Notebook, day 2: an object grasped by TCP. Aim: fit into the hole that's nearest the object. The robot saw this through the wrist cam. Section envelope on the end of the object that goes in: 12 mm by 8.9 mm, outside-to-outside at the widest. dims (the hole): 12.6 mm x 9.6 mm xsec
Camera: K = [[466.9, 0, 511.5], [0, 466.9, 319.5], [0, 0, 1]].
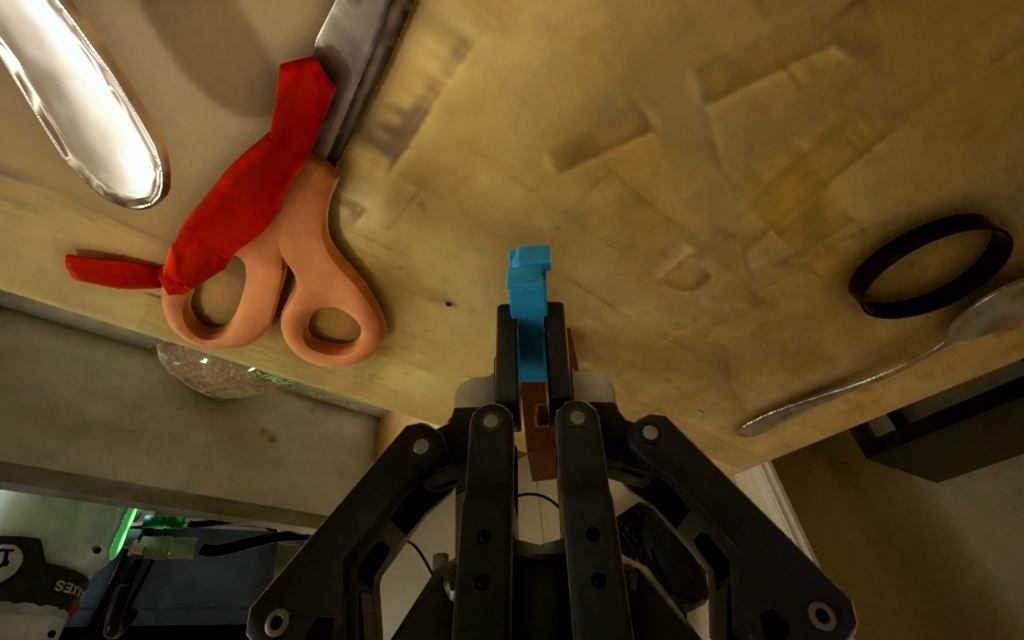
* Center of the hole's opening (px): [551, 414]
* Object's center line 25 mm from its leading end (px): [531, 330]
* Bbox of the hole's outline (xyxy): [536, 402, 567, 425]
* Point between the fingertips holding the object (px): [531, 319]
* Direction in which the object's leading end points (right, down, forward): [0.08, 0.67, 0.74]
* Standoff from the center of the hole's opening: 27.6 mm
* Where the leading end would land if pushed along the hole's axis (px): [538, 409]
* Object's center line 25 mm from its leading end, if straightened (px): [529, 332]

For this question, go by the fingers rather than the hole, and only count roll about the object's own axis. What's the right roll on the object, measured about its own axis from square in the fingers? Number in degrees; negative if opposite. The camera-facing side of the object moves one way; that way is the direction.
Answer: -1

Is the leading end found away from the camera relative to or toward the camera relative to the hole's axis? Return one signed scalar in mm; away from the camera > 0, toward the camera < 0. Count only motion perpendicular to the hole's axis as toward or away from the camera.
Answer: 2.7

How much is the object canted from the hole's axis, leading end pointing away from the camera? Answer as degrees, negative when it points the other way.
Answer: -1

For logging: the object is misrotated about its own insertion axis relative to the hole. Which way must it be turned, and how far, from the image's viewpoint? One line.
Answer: counterclockwise 6 degrees

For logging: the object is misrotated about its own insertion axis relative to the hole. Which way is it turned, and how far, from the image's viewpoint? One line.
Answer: clockwise 6 degrees

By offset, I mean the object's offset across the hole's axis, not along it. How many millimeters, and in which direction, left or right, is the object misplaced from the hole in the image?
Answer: 5.0 mm, left

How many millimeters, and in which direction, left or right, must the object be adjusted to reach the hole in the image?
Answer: 5.0 mm, right
